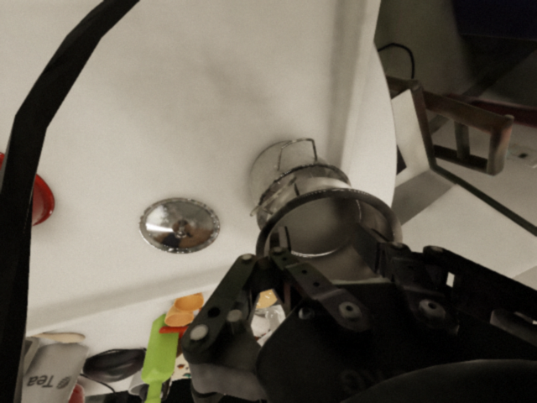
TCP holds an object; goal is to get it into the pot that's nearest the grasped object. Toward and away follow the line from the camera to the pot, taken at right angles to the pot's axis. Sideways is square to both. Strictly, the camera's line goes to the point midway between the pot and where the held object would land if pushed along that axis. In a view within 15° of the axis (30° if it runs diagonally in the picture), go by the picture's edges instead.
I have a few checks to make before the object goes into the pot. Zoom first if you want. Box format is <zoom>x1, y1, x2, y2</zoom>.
<zoom>190, 140, 400, 350</zoom>
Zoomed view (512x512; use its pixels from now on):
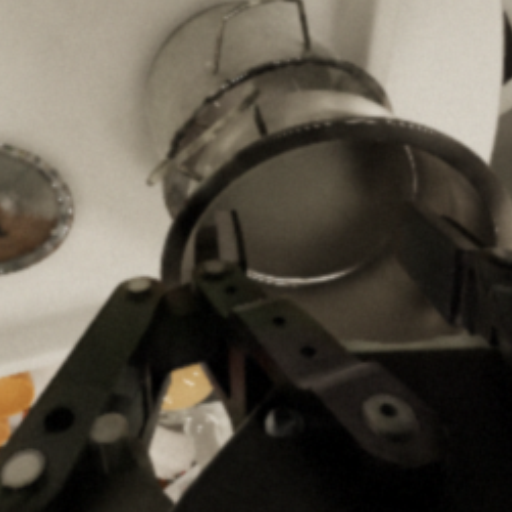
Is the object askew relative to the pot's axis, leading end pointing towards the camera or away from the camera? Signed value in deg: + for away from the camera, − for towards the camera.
14.8
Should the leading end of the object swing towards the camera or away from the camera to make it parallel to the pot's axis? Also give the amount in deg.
14.8° towards
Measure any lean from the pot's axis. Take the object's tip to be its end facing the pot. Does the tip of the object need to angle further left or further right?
Further left
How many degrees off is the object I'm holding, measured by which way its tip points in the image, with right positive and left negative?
6.1°
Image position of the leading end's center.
[303, 196]
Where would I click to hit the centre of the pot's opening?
[282, 169]
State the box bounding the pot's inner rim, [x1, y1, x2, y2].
[171, 66, 387, 249]
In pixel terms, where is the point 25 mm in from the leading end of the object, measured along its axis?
[319, 238]
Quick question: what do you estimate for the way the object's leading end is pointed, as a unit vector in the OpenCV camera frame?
[0.00, -0.45, 0.89]
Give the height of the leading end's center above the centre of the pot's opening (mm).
17.0
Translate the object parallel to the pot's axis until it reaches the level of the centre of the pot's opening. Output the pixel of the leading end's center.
[286, 168]
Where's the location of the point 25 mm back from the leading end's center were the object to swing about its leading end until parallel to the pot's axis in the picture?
[334, 247]
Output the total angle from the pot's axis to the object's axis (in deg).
16.0
